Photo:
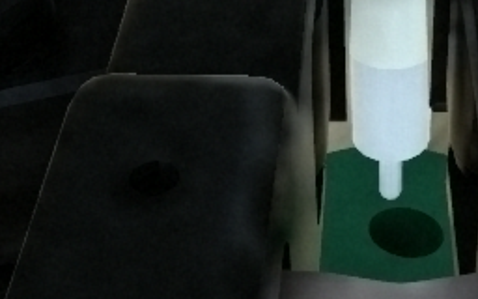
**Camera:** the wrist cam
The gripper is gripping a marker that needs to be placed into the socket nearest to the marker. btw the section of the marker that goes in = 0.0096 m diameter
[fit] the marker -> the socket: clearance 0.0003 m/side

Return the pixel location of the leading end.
[390, 196]
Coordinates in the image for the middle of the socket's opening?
[406, 232]
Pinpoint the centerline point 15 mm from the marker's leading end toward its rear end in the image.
[391, 107]
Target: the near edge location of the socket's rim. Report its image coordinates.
[402, 257]
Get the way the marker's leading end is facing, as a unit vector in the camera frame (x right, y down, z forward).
[-0.01, 0.76, 0.65]
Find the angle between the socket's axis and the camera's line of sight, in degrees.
50
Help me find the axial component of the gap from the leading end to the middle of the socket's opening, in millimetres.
7.1
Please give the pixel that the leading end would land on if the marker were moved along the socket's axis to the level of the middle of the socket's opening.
[383, 237]
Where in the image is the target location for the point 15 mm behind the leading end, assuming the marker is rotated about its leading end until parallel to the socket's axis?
[406, 102]
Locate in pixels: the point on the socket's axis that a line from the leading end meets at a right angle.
[413, 191]
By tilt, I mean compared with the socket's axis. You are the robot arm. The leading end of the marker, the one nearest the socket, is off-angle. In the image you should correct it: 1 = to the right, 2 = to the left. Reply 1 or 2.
2
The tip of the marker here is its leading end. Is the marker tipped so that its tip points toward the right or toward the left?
Its tip points toward the right.
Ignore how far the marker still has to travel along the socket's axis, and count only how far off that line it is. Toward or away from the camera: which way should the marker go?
Away from the camera
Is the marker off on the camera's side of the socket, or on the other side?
the camera's side
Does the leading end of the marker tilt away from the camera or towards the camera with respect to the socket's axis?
away
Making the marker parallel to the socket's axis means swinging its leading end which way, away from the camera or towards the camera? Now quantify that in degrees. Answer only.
6° towards
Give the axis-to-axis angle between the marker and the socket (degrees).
9
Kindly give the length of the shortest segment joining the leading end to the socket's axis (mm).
3.5
